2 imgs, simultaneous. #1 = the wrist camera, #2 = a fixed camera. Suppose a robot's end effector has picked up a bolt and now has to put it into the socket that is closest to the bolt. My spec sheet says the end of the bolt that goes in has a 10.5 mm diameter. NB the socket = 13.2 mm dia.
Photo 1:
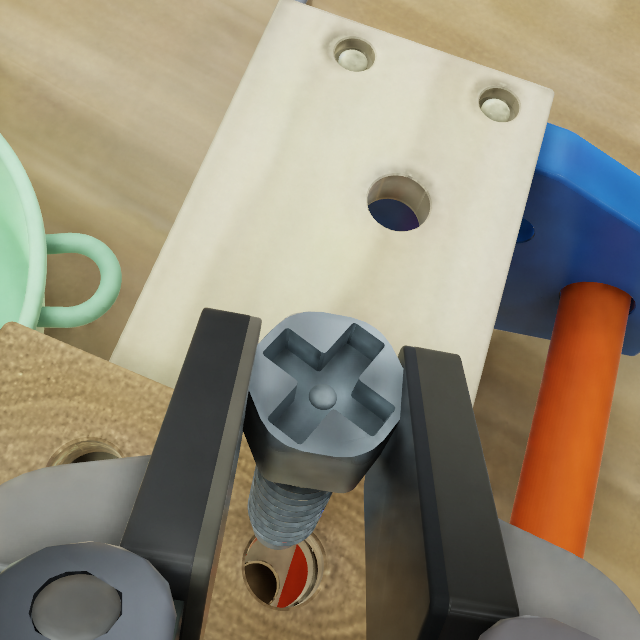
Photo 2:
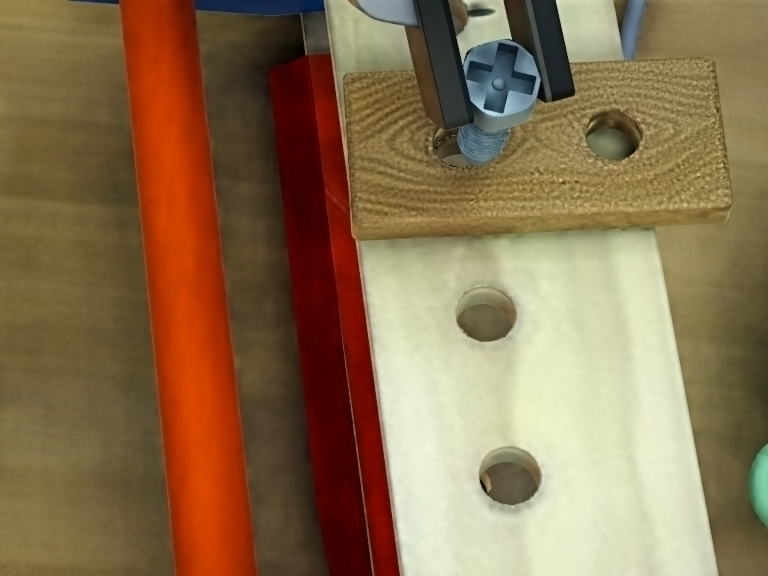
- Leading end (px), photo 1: (277, 525)
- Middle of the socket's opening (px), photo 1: (284, 565)
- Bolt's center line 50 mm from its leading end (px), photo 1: (325, 389)
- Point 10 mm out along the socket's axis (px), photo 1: (289, 560)
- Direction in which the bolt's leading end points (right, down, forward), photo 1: [-0.15, 0.52, 0.84]
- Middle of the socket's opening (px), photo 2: (460, 140)
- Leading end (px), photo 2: (478, 149)
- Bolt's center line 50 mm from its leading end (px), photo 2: (499, 81)
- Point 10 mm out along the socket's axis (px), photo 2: (462, 120)
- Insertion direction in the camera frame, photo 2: [-0.02, 0.41, 0.91]
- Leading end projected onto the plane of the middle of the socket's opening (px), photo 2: (477, 158)
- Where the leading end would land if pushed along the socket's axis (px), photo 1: (276, 528)
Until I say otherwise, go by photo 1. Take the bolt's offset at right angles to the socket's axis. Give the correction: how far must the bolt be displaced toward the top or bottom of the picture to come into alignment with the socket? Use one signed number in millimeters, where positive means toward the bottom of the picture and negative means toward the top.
+5.9 mm
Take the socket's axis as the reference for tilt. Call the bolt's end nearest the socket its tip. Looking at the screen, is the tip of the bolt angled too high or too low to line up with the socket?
Too low
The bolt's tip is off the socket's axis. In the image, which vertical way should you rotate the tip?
Up
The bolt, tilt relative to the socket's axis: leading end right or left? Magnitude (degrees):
Left, 2 deg
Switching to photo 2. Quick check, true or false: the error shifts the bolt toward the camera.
True
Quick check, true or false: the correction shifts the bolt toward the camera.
False
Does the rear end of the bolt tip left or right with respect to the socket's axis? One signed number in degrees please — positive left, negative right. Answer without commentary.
-3
